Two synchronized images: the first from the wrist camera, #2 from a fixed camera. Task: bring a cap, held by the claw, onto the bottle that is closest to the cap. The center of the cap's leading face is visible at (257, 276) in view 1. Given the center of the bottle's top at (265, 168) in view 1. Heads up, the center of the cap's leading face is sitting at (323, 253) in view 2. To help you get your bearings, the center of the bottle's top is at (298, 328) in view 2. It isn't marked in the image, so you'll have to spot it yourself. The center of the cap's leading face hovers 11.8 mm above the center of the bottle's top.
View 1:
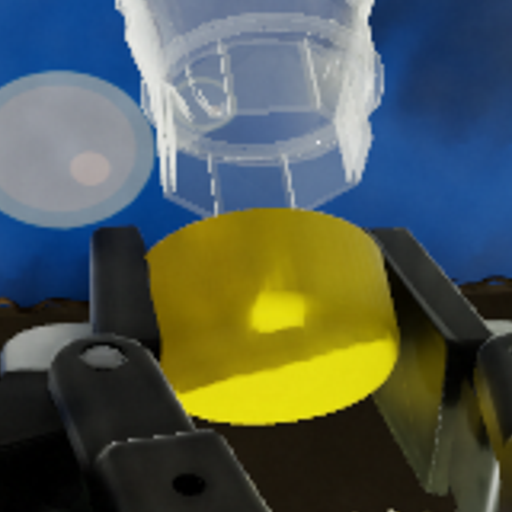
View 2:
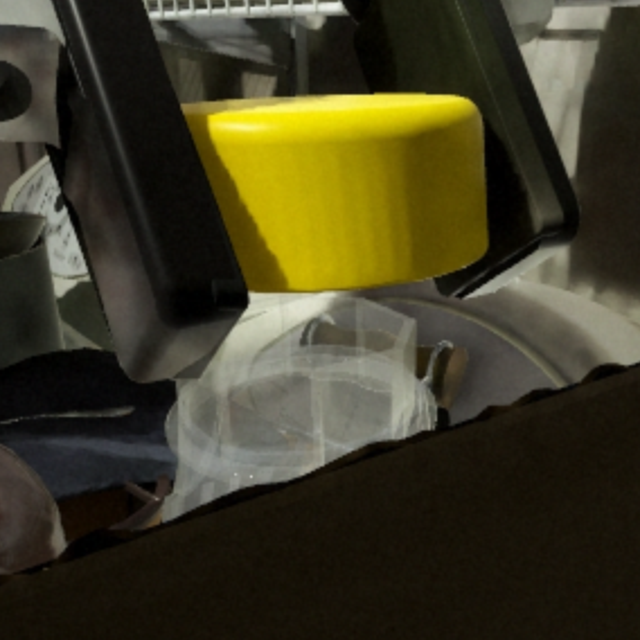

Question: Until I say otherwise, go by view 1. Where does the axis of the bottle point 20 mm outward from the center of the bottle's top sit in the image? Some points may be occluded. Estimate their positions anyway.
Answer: (286, 293)

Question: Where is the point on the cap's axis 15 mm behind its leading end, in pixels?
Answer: (271, 370)

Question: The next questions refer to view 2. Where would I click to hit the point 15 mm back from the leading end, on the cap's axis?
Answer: (311, 110)

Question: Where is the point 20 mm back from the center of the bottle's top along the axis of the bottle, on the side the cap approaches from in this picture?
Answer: (289, 165)

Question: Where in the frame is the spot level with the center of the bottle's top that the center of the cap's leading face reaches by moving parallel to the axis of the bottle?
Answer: (327, 353)

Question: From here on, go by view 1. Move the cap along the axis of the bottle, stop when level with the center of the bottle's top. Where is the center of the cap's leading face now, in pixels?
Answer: (246, 206)

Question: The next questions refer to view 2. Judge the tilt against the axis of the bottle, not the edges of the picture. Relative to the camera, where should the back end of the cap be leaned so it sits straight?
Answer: Toward the camera

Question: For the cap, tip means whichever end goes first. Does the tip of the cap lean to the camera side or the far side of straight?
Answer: It leans to the camera side, by 2°.

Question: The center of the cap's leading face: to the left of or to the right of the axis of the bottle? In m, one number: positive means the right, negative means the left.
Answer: 0.0033

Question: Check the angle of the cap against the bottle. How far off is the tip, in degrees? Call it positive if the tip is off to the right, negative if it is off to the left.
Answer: +2°

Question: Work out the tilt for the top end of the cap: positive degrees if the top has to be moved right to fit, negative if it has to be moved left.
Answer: +2°

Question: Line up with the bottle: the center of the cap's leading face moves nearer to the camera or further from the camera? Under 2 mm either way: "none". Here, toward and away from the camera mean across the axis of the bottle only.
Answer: Further

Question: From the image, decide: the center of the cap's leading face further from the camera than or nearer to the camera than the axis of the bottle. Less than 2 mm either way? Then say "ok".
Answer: Nearer
